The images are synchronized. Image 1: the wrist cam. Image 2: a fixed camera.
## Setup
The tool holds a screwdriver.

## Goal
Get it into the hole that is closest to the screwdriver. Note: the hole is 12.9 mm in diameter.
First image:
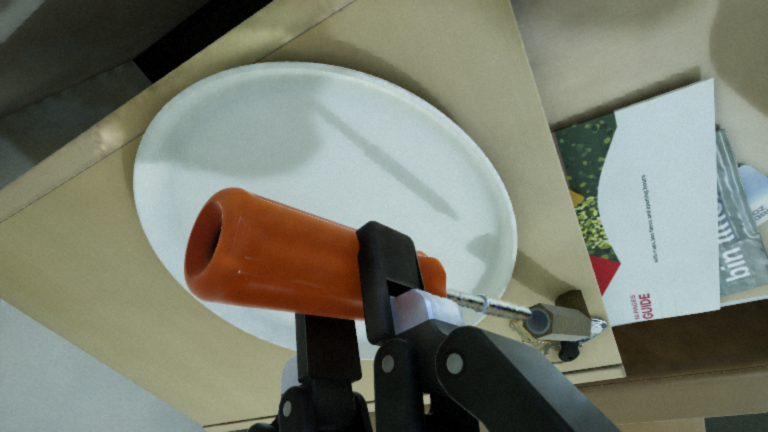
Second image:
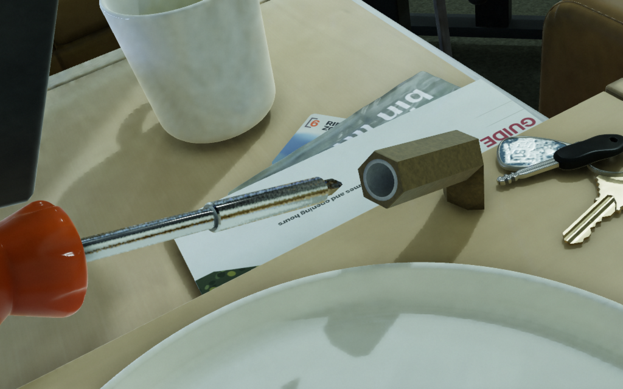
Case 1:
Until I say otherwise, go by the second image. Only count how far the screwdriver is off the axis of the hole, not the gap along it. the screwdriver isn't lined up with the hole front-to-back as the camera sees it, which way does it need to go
forward, toward the camera

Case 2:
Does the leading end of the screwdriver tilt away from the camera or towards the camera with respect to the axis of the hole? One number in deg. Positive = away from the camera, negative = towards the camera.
-3

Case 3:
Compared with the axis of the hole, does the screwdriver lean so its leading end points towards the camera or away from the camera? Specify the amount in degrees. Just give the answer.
Towards, 3°

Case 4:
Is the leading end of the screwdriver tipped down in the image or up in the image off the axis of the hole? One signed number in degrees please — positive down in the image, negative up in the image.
1
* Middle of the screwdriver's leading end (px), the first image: (531, 315)
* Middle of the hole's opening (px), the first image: (537, 320)
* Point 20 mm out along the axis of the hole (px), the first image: (521, 318)
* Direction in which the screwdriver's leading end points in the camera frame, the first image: [0.69, 0.28, 0.67]
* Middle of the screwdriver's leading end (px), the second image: (341, 184)
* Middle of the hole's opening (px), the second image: (380, 180)
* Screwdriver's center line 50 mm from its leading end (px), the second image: (230, 212)
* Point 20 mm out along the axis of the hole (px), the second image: (345, 190)
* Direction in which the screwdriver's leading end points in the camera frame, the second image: [0.72, -0.19, 0.67]
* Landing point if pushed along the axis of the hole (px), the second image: (369, 175)
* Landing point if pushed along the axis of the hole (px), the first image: (544, 317)
